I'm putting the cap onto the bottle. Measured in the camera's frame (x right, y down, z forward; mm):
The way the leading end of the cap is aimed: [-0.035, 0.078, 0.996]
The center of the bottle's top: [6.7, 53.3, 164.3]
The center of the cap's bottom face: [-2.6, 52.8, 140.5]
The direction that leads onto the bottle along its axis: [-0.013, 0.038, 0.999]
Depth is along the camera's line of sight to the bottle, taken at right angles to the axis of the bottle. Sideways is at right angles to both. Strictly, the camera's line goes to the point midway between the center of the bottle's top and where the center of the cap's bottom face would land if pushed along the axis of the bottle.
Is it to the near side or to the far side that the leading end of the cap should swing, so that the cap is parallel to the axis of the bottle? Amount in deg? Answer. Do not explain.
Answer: 2.2 degrees to the near side
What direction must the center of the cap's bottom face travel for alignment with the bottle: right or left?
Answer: Right
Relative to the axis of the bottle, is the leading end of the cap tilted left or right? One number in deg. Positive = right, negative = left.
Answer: -1.4
